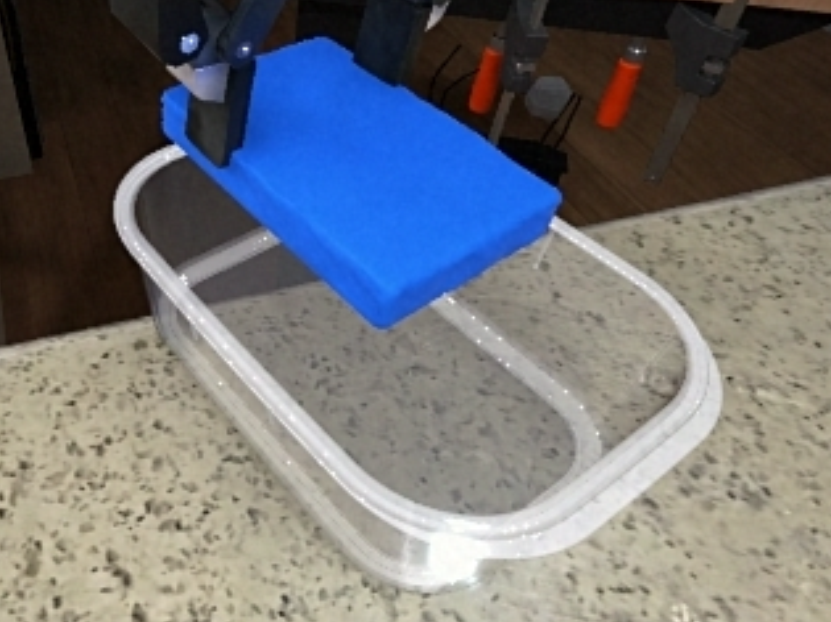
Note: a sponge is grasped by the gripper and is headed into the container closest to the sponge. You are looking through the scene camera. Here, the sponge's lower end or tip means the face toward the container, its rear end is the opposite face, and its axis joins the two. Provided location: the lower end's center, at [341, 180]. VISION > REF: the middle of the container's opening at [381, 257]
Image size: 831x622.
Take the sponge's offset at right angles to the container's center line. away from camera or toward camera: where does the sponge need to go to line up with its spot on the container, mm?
toward camera, 18.4 mm

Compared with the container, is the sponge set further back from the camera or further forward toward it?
Further back

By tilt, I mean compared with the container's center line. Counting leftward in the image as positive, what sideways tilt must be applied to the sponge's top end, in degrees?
2°

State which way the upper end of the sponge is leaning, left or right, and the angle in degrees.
Right, 2 degrees

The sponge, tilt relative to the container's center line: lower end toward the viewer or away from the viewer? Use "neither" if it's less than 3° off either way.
neither
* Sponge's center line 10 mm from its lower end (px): [346, 155]
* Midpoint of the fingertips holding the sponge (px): [293, 132]
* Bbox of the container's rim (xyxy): [132, 106, 690, 515]
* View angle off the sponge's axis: 53°
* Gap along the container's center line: 14.8 mm
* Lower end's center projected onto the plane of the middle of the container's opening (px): [337, 214]
